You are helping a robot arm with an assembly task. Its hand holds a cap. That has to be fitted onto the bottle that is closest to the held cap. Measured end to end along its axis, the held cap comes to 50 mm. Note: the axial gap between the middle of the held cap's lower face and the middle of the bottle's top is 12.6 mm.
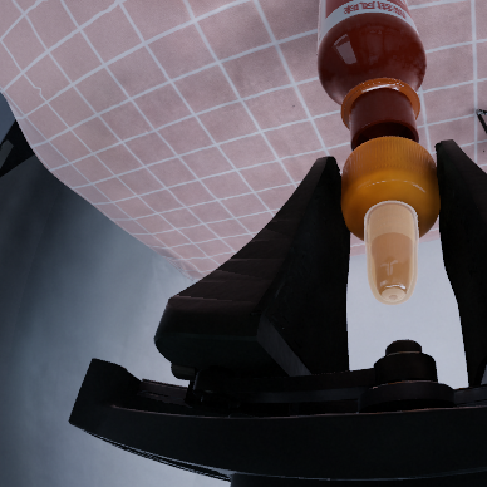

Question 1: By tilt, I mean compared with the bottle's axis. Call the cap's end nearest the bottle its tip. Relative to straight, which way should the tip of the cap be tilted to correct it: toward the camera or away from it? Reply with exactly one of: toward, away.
toward

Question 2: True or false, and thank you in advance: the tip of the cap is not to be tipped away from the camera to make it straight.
True

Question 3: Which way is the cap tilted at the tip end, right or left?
Right

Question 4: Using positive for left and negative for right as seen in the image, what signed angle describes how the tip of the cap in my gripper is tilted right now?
-3°

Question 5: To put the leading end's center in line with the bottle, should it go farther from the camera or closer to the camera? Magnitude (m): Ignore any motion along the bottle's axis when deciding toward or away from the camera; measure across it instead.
closer, 0.002 m
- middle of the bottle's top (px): x=385, y=144
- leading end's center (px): x=389, y=176
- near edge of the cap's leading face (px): x=383, y=135
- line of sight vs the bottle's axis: 47°
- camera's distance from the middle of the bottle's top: 12.7 cm
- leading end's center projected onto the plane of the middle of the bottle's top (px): x=385, y=149
